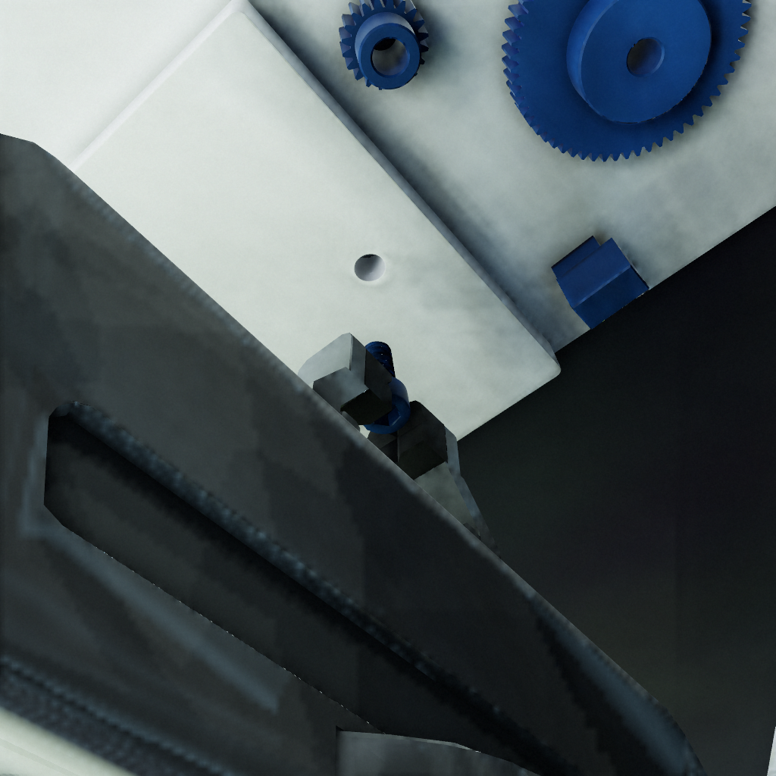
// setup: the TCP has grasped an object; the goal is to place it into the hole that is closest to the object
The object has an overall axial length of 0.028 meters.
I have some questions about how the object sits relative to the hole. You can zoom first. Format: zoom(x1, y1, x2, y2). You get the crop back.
zoom(300, 230, 470, 400)
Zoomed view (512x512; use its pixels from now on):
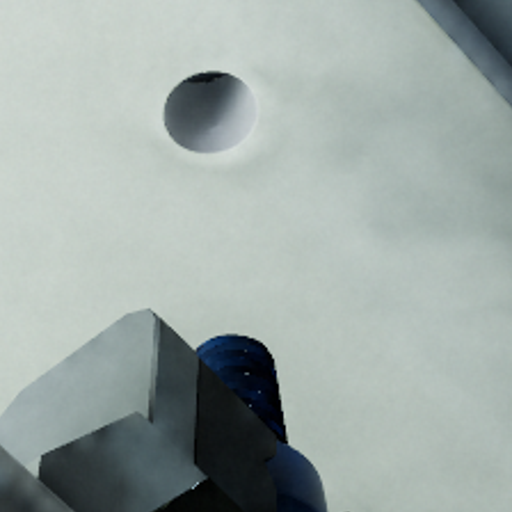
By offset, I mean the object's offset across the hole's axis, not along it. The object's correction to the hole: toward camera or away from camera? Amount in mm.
Toward camera, 8 mm.
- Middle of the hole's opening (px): (210, 113)
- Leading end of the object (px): (230, 368)
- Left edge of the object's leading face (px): (185, 375)
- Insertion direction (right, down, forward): [-0.11, -0.63, 0.77]
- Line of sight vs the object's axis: 32°
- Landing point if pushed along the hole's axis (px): (199, 189)
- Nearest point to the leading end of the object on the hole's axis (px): (243, 288)
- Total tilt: 5°
